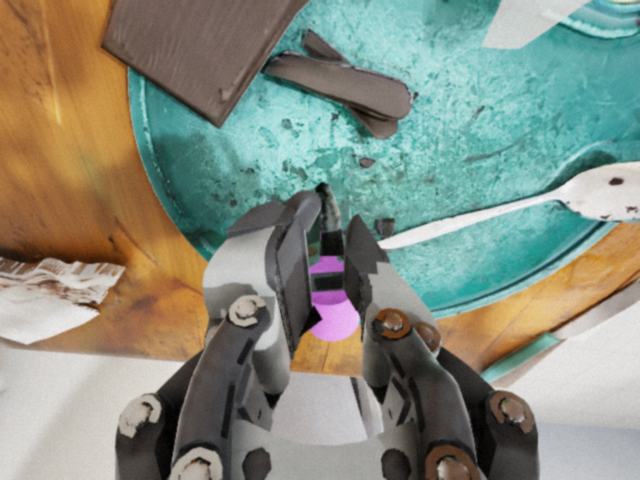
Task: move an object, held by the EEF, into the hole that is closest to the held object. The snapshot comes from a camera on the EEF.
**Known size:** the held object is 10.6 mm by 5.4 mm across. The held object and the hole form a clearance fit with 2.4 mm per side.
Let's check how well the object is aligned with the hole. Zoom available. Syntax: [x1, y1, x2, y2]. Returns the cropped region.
[210, 130, 430, 350]
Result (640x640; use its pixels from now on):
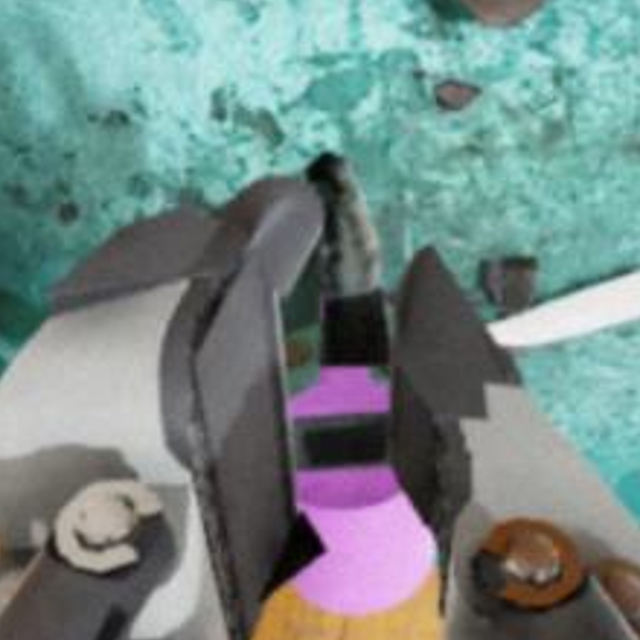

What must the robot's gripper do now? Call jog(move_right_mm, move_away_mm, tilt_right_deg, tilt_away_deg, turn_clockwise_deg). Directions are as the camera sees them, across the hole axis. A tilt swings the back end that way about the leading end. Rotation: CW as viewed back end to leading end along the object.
jog(-2.6, 7.9, 1, 12, -1)

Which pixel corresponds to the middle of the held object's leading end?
(355, 356)

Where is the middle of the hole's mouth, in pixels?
(346, 440)

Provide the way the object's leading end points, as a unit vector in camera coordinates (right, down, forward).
[0.10, 0.59, 0.80]

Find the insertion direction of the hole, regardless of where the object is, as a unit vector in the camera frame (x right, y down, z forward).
[0.09, 0.75, 0.66]

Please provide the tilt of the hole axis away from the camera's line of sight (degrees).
41

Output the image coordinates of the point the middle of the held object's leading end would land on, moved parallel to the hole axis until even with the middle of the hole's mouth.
(365, 475)

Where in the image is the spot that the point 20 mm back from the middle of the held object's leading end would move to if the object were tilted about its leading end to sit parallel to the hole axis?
(345, 246)
